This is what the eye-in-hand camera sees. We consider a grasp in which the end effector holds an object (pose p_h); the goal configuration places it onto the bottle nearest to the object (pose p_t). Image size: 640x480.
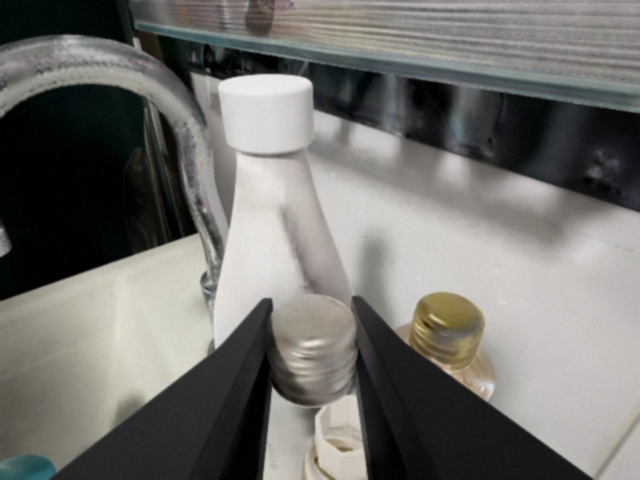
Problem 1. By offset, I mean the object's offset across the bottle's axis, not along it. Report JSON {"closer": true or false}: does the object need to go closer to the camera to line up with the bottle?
{"closer": true}

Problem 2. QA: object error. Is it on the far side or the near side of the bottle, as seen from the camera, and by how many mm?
Far side, 6.0 mm

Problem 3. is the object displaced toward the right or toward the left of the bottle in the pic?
toward the left

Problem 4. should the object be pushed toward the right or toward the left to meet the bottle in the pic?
toward the right
